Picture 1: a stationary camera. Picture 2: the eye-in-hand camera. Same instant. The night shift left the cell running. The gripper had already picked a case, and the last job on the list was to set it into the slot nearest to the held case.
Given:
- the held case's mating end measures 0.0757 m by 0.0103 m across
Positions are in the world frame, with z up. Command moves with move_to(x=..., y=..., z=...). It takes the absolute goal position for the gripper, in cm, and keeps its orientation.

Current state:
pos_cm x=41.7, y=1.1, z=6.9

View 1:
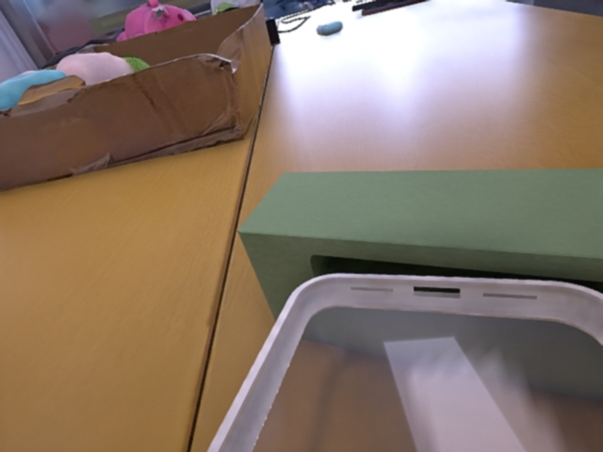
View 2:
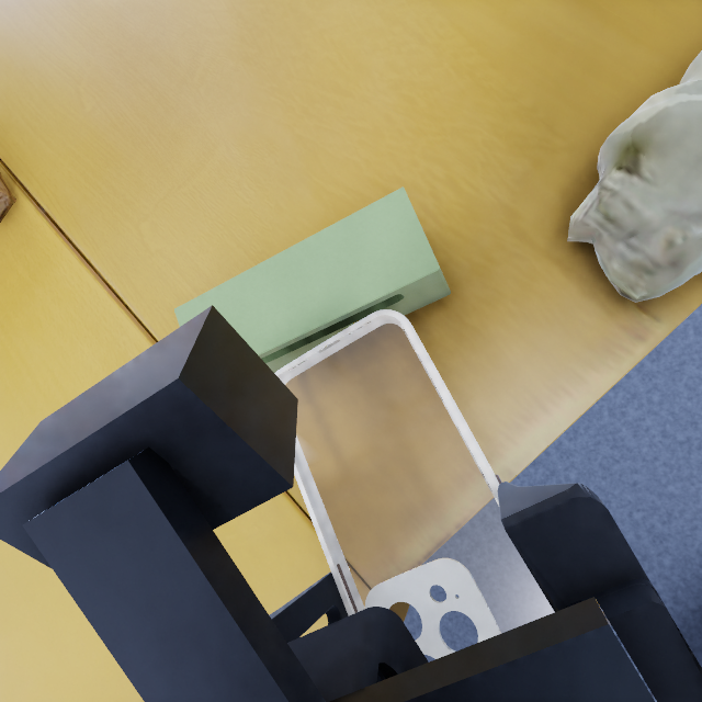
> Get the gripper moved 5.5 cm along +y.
move_to(x=41.7, y=6.6, z=6.9)
